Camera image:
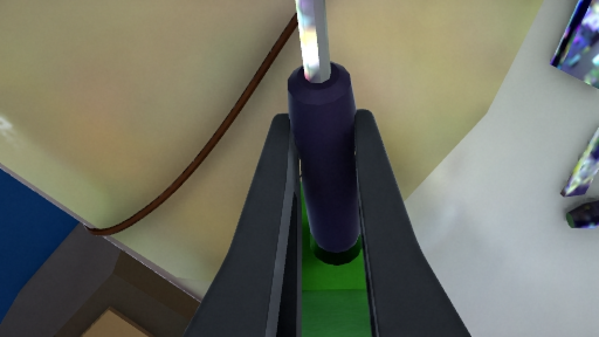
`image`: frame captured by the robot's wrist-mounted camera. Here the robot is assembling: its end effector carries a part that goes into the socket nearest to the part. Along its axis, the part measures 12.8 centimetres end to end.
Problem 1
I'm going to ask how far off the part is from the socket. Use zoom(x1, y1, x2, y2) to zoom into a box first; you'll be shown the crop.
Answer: zoom(190, 40, 430, 280)
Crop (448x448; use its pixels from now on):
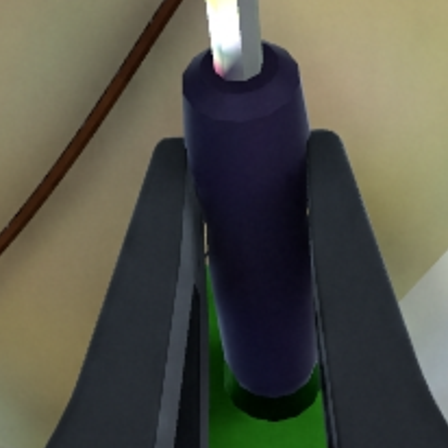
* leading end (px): (273, 365)
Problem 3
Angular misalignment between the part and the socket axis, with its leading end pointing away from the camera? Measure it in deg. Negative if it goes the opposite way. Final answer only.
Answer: -4
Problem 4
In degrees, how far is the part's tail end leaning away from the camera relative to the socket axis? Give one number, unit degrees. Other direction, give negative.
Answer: 4
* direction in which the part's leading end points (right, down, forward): [0.11, 0.63, 0.77]
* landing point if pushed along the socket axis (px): (272, 375)
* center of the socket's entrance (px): (272, 374)
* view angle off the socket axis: 27°
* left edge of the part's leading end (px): (231, 364)
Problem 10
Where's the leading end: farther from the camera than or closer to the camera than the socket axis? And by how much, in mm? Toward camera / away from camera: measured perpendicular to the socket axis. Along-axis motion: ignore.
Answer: 0 mm
